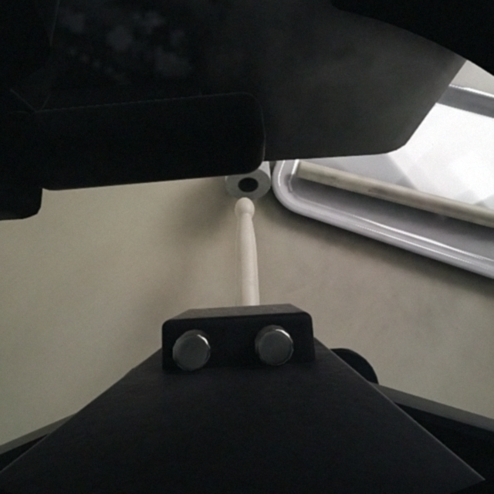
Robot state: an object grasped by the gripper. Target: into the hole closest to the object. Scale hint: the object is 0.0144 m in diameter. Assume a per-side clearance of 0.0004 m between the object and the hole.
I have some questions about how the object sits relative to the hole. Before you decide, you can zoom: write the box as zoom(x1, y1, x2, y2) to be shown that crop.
zoom(180, 130, 290, 240)
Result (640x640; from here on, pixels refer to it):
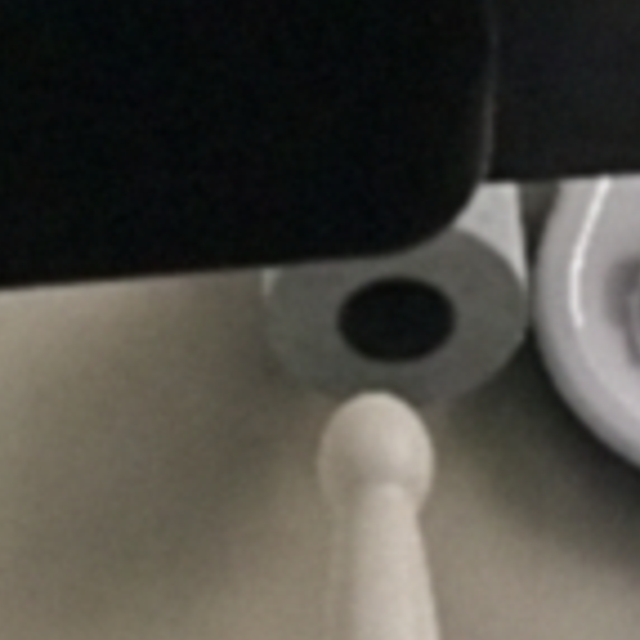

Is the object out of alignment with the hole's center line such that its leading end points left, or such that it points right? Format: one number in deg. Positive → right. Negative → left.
0

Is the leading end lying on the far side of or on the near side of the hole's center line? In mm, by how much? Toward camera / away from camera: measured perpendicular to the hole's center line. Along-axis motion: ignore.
0.2 mm to the far side
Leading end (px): (373, 404)
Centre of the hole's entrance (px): (396, 321)
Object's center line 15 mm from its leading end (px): (376, 495)
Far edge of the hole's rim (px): (398, 360)
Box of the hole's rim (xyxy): [341, 279, 452, 360]
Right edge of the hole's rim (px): (452, 318)
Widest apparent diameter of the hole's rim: 112 px
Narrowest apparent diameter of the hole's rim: 81 px
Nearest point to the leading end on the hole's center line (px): (401, 402)
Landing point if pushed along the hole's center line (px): (370, 323)
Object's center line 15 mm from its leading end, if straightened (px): (377, 495)
